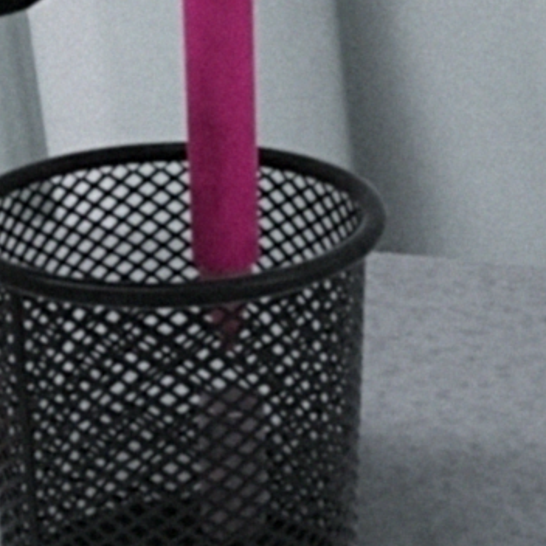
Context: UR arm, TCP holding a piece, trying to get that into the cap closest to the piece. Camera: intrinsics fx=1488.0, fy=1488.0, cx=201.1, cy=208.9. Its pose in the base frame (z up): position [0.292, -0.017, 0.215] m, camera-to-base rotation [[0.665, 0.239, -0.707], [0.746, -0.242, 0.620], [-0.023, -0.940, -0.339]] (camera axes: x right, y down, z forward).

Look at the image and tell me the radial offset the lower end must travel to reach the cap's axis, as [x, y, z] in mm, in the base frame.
[-5.5, 5.7, 0.0]
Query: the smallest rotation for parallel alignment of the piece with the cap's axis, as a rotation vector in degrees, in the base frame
[0, 1, 0]
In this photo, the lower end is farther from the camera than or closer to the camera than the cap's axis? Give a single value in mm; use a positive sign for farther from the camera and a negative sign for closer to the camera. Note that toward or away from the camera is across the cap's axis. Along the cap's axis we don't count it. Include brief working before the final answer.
Lower end at (228, 348), cap at (231, 400)
Gap along the axis ≈ 17.6 mm
Pushed straight in, it lands at (229, 415)
Its miss has a component of 15.2 px closer to the camera
Scale that way ≈ 1.93 px/mm
Offset = 15.2 / 1.93 = 7.9 mm
So: -7.9
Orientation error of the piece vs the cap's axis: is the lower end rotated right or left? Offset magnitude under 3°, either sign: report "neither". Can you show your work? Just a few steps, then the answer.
Lower end at (228, 348)
50 mm back along its center line: (221, 144)
If it were straight, that would be at (224, 144)
The difference has a component of 2.5 px left
At about 4.48 px/mm, that's 2.5 / 4.48 = 0.6 mm
Its tail end leans asin(0.6 / 50) = 1° that way, so its lower end points right
So: neither
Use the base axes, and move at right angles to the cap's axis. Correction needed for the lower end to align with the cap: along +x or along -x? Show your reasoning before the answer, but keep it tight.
Move right ≈ 0.5 mm, along [0.67, 0.74, 0.00]
Move farther from the camera ≈ 7.9 mm, along [-0.74, 0.67, 0.00]
x: 0.5 × 0.67 + 7.9 × -0.74 = -5.5 mm
So: -x
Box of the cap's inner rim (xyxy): [202, 387, 261, 414]
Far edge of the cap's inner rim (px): (231, 387)
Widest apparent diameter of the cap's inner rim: 59 px
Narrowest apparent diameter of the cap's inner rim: 27 px
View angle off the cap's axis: 63°
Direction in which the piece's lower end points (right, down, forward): [0.03, 0.94, 0.33]
